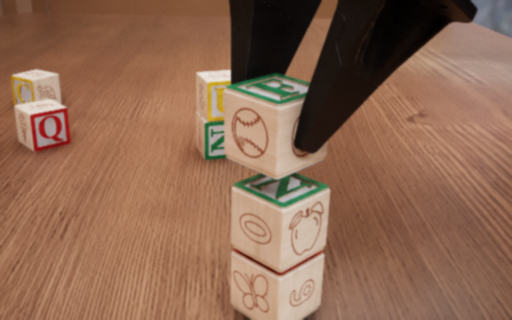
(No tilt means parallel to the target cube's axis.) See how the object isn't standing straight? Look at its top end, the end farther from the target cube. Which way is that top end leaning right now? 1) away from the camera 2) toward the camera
2
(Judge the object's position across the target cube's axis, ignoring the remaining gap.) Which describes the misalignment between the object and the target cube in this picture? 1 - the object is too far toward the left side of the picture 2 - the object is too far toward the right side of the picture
1
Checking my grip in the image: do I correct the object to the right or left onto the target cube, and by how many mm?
Right, 2.8 mm
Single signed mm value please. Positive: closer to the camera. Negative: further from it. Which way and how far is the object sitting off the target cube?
2.4
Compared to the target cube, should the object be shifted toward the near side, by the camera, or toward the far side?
Toward the far side, 2.4 mm.
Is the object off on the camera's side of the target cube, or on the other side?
the camera's side
